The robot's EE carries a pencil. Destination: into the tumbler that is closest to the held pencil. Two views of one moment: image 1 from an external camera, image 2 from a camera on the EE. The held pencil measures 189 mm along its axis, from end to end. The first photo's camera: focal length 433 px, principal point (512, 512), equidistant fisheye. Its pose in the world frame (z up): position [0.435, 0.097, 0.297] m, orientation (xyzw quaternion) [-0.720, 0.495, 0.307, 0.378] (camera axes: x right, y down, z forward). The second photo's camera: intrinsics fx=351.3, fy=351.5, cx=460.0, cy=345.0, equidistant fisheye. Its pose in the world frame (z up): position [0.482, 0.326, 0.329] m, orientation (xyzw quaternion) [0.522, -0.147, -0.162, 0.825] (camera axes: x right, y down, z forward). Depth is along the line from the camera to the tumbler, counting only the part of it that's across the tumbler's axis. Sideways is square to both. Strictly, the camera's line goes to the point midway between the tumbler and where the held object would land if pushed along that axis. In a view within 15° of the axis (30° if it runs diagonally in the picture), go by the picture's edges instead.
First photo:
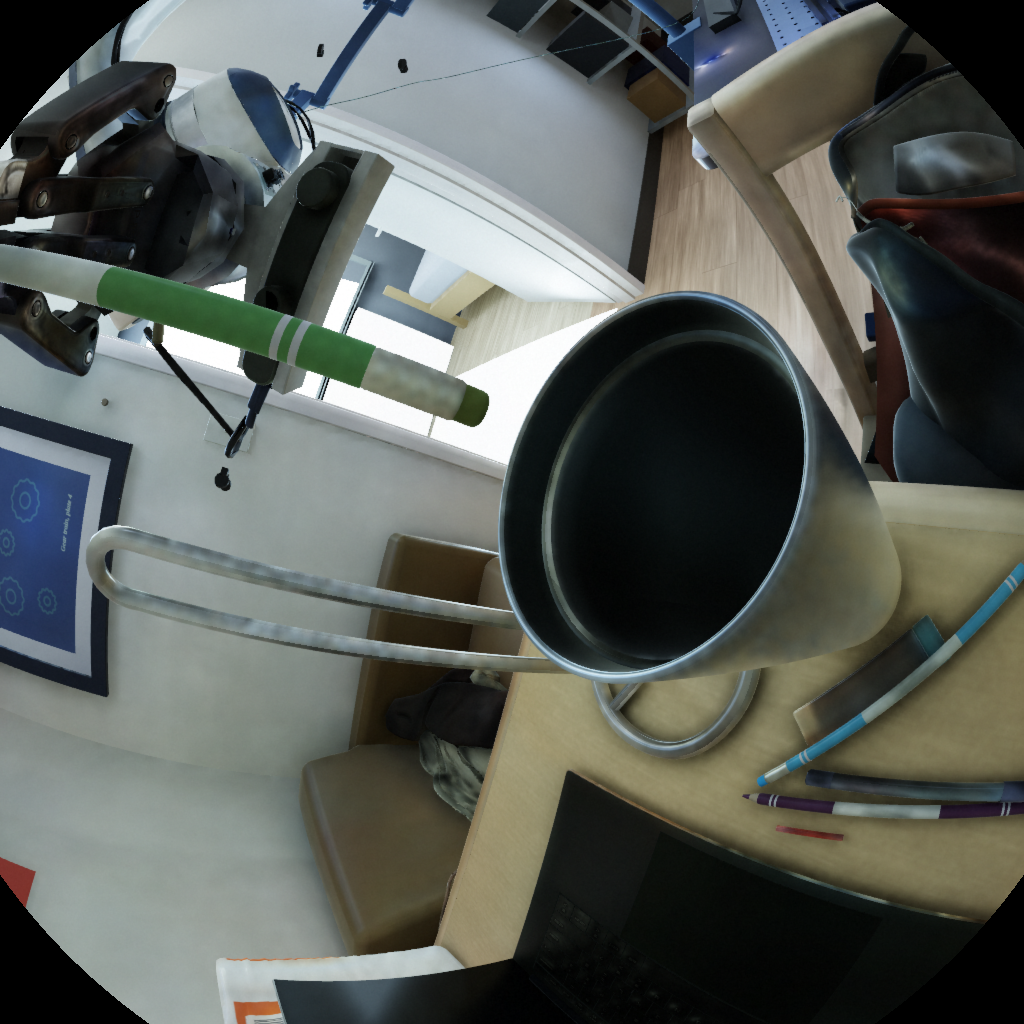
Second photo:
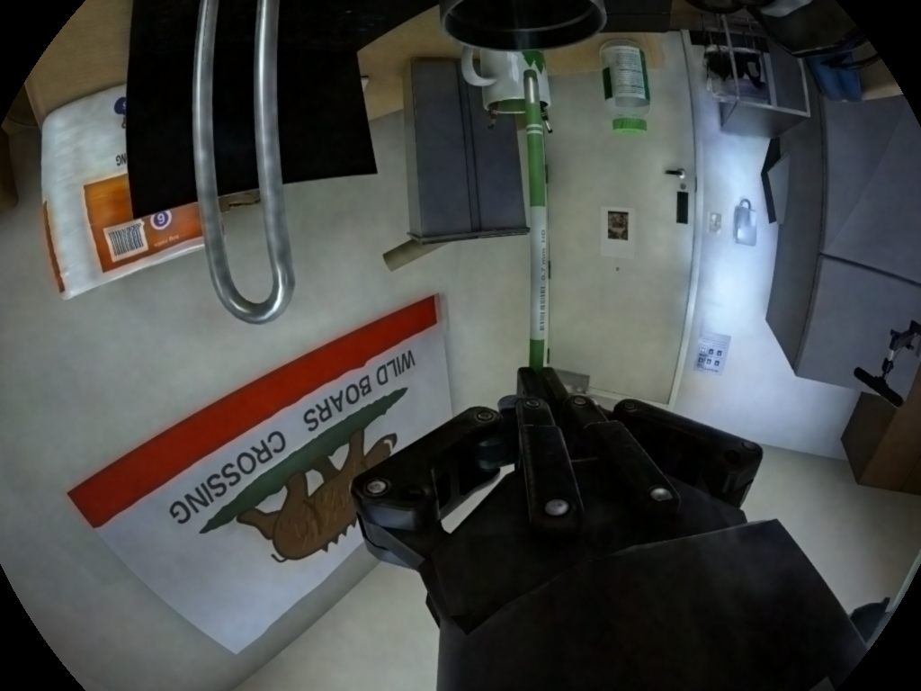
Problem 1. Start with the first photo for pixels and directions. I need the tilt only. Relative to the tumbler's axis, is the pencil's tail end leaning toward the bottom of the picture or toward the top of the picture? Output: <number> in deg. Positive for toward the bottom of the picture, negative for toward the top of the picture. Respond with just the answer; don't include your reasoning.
0
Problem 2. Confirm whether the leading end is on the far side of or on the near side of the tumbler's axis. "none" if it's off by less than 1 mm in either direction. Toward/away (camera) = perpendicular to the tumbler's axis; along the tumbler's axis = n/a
Far side
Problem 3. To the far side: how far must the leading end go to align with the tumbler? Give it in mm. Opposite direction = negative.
-1.5
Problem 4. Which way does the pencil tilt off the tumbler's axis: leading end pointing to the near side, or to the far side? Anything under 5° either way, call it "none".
Near side
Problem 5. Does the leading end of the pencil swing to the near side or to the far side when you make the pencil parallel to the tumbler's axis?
Far side
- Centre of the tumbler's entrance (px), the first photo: (611, 467)
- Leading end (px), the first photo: (483, 411)
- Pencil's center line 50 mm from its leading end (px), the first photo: (192, 309)
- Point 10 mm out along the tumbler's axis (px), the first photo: (573, 450)
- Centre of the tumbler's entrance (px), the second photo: (524, 23)
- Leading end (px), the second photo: (529, 71)
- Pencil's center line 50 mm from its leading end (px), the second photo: (536, 167)
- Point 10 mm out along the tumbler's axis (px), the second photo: (526, 40)
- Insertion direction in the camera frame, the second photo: [-0.07, -0.91, -0.41]
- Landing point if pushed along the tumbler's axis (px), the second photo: (524, 22)
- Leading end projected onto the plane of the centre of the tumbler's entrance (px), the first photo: (607, 464)
